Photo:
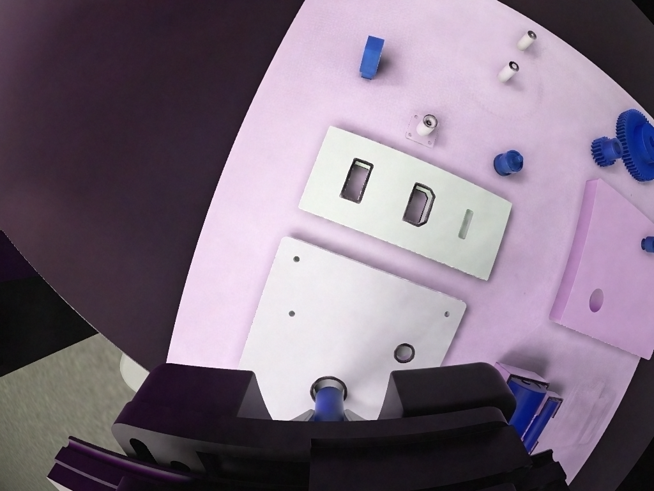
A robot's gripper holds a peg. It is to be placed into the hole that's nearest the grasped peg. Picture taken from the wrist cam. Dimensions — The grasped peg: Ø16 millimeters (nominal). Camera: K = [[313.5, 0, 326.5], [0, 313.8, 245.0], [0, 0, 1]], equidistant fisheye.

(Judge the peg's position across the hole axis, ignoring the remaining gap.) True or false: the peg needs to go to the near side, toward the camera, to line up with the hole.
True
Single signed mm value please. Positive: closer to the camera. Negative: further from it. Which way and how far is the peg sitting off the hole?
-2.1
